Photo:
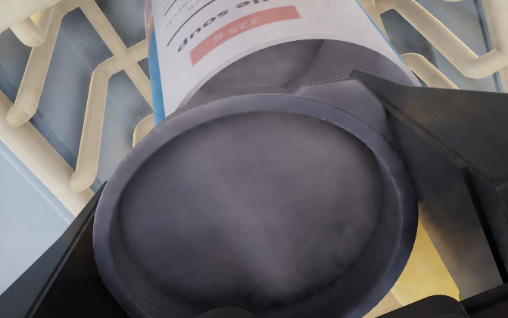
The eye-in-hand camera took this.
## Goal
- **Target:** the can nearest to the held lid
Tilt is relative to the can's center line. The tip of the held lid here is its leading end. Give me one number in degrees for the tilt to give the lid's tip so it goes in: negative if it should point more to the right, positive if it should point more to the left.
+2°

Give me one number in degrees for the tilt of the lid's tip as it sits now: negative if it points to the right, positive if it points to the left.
-2°

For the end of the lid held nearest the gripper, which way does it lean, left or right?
left

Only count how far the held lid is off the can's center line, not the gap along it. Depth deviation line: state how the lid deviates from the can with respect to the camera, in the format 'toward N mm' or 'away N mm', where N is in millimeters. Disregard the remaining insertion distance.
away 4.4 mm

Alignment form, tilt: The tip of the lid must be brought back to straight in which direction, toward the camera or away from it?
The tip must be brought back 7° toward the camera.

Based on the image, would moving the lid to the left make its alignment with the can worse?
Yes

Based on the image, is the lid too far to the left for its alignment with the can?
Yes

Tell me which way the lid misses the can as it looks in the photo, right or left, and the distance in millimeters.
Left, 12.8 millimeters
